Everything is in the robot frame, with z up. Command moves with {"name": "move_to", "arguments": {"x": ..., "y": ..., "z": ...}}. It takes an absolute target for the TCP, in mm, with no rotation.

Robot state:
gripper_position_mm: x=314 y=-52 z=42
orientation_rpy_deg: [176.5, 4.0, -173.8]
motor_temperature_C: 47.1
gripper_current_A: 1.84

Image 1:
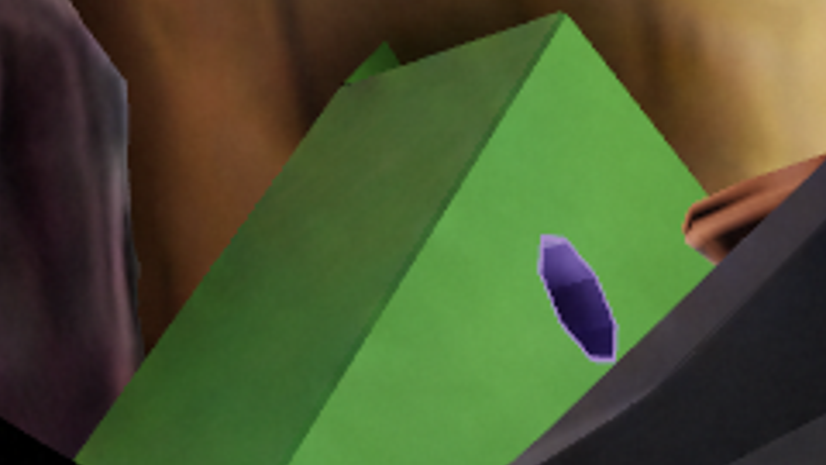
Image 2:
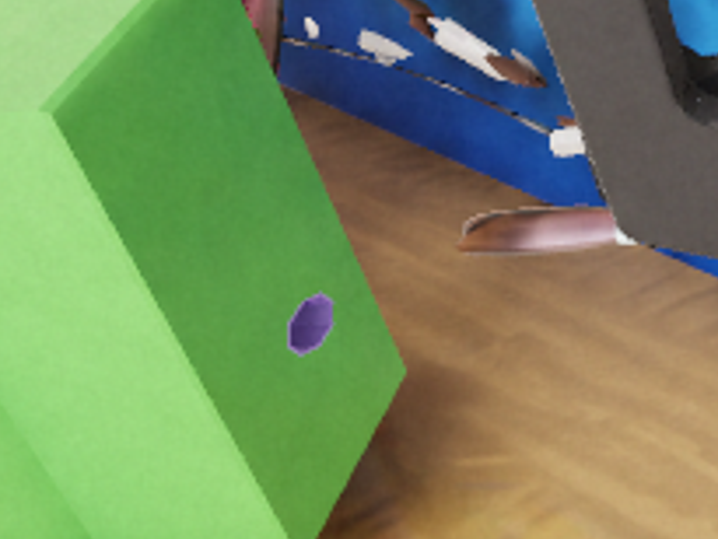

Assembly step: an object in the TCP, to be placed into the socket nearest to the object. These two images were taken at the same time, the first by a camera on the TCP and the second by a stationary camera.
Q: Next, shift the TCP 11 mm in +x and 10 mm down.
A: {"name": "move_to", "arguments": {"x": 325, "y": -52, "z": 32}}
